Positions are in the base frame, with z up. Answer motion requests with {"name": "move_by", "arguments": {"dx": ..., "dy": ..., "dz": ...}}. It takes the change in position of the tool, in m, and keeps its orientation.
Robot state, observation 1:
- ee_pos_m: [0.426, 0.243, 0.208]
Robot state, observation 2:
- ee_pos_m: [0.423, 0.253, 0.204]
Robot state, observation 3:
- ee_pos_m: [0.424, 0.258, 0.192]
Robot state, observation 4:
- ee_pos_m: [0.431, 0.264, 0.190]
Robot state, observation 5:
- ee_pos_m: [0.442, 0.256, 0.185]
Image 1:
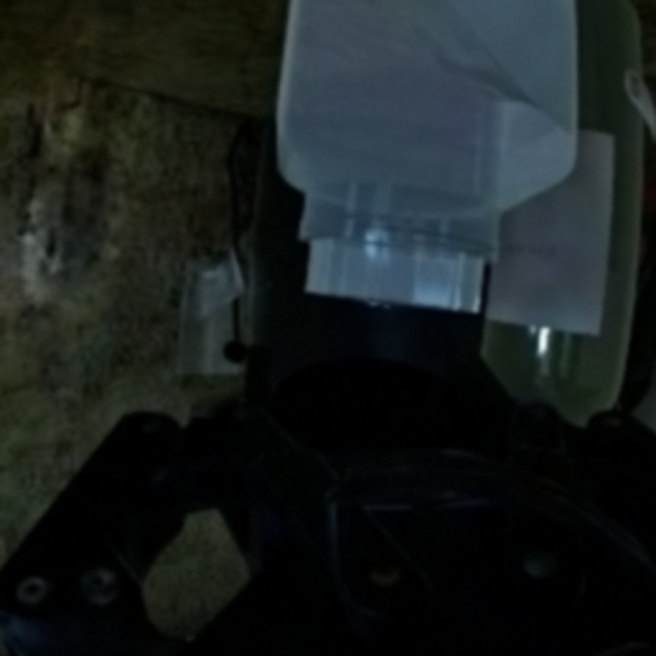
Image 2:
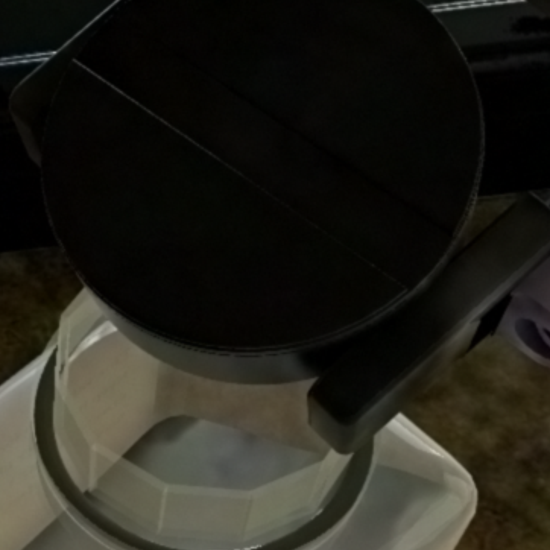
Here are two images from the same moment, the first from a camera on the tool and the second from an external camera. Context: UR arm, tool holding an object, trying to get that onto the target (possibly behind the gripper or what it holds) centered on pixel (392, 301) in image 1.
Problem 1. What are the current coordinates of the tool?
[0.442, 0.256, 0.185]
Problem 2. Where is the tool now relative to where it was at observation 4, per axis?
[0.011, -0.008, -0.005]
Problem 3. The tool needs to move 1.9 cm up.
{"name": "move_by", "arguments": {"dx": 0.000, "dy": 0.000, "dz": 0.019}}
